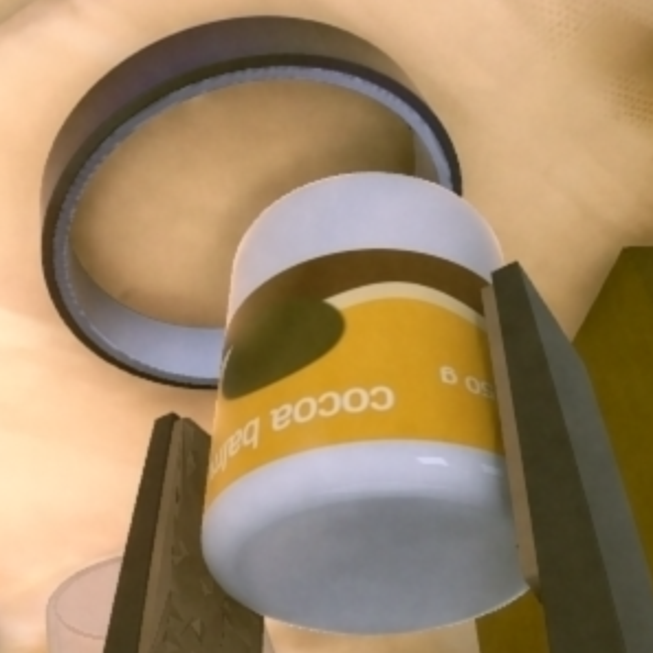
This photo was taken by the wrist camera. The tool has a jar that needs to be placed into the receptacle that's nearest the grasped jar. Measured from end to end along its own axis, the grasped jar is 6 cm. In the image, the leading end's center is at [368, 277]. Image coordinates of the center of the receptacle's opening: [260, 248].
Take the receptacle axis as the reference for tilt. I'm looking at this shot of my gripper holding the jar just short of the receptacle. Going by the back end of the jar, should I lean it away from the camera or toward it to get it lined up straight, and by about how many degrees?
Away from the camera, 4°
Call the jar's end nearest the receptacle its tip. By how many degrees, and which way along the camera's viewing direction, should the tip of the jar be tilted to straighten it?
4° toward the camera
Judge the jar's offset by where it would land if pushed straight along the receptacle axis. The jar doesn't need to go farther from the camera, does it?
No, it doesn't.
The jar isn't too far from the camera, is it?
Yes, it is.
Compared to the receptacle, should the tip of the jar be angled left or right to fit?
Left.
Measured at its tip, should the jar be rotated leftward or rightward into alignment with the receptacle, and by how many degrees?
Leftward, 15°
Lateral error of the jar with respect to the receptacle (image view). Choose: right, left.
Right
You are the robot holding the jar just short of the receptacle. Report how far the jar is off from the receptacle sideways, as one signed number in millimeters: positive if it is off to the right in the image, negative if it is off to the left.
+16.5 mm
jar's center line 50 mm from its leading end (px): [381, 513]
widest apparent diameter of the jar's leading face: 269 px
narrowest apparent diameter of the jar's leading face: 196 px
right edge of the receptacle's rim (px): [439, 179]
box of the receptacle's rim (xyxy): [69, 80, 440, 378]
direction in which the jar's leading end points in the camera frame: [-0.04, -0.68, 0.73]
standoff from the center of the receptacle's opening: 7.7 mm
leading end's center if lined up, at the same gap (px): [270, 276]
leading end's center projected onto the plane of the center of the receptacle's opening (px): [356, 250]
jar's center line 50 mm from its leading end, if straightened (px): [469, 501]
